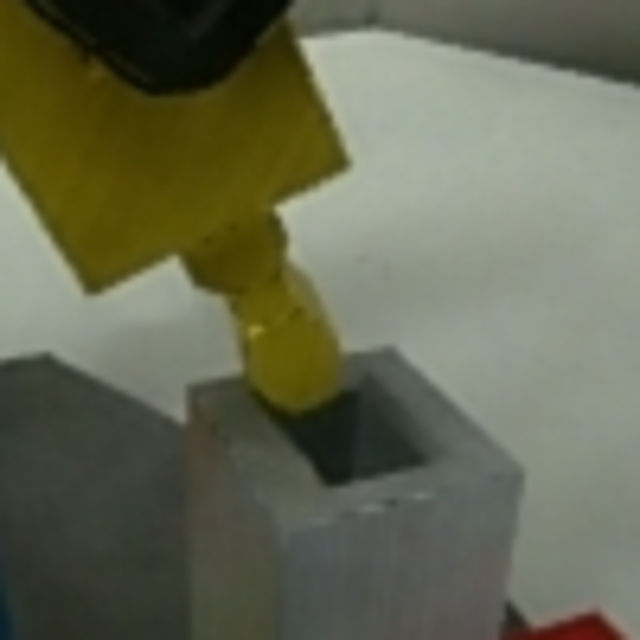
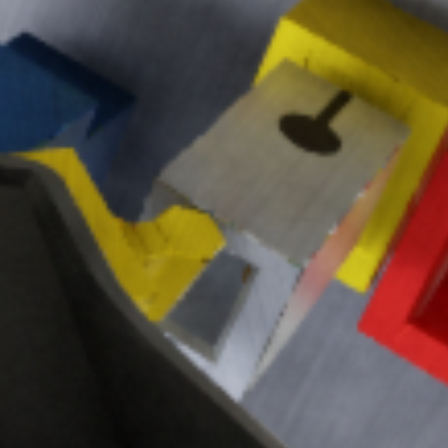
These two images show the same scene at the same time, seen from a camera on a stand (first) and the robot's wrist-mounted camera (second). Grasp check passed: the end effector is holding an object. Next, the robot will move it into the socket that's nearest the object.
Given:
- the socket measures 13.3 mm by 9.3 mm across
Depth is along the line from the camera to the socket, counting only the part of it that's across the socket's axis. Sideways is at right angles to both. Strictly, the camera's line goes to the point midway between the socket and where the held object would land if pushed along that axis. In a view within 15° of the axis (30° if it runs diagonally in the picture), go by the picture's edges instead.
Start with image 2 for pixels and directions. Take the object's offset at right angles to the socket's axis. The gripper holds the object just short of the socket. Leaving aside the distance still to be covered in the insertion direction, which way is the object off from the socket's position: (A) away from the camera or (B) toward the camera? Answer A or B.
B
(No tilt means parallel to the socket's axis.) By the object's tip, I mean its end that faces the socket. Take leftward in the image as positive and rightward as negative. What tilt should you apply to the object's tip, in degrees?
25.6°
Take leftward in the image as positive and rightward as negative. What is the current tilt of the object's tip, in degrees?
-25.6°
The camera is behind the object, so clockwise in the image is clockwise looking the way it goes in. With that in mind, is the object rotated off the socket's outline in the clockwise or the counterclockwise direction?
It's rotated off in the clockwise direction.
